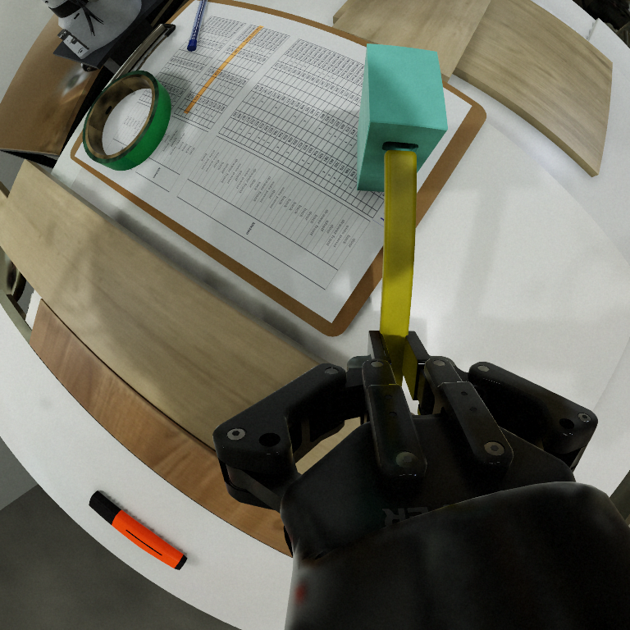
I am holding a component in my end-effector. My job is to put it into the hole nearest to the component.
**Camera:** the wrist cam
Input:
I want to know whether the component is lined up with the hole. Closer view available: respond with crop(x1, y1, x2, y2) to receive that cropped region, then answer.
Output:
crop(330, 90, 500, 260)
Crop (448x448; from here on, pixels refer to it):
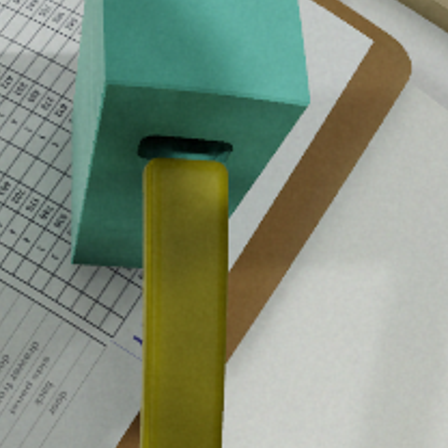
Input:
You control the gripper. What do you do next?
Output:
Tilt the component's back end 14° closer to the camera, pivoting on its leading end. Shift the component 2 mm closer to the camera. Then push it straight in.
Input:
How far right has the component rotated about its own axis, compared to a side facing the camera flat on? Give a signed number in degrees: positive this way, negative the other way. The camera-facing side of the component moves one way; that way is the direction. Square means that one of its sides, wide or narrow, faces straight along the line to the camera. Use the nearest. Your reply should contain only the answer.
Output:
10
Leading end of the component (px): x=185, y=161
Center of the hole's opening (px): x=184, y=150
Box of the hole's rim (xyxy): [134, 133, 236, 166]
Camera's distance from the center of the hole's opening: 15.6 cm
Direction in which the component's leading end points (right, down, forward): [-0.01, -0.94, -0.34]
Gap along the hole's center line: 1 mm
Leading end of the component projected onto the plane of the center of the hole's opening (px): x=184, y=155
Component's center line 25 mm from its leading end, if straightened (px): x=187, y=289
